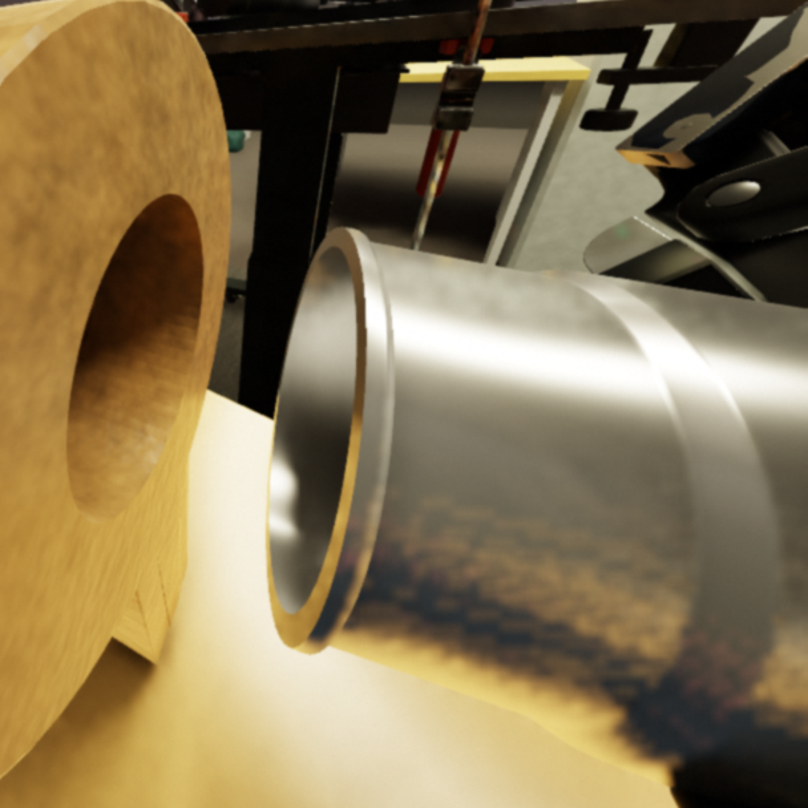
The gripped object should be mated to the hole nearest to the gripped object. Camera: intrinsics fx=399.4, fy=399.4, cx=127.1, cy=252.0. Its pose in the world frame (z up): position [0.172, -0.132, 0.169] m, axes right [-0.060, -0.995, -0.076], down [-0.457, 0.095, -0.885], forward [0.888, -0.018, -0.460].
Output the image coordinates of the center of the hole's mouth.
(156, 349)
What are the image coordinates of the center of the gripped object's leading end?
(301, 406)
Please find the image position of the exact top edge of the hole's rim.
(191, 208)
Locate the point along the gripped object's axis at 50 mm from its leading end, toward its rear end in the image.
(727, 520)
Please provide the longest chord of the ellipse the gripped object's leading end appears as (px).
421 px
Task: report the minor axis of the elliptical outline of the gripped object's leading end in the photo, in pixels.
88 px
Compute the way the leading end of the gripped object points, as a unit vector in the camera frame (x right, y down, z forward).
[-0.95, -0.18, 0.27]
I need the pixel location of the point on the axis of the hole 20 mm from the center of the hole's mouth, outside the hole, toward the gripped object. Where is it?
(266, 379)
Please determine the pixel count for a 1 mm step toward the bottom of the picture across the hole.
5.4
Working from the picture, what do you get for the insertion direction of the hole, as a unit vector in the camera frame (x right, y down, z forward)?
[-0.89, -0.15, 0.43]
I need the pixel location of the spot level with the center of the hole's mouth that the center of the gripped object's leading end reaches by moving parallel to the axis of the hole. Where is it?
(152, 363)
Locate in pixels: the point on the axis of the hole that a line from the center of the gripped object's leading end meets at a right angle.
(304, 389)
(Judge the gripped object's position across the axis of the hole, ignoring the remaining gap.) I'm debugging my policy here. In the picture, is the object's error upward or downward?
Downward
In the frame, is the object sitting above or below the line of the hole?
Below
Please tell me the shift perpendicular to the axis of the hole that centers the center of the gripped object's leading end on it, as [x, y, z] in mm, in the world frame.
[1.9, -1.1, 1.6]
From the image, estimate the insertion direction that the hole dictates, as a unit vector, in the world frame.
[0.50, 0.86, 0.00]
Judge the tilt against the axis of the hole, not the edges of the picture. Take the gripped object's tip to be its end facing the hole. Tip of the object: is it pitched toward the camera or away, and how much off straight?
Toward, 10°
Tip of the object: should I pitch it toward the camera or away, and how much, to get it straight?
Away, 10°
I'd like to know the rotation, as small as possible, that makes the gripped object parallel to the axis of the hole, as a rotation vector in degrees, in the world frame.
[-5, 3, -8]
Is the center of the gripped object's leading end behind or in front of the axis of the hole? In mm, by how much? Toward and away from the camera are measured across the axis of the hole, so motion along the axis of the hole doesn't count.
In front, 0.4 mm
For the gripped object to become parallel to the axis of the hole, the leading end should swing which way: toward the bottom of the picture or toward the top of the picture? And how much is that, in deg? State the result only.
Up, 1 degree
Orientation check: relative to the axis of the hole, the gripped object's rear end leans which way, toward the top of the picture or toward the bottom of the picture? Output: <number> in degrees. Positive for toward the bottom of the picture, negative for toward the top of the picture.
-1
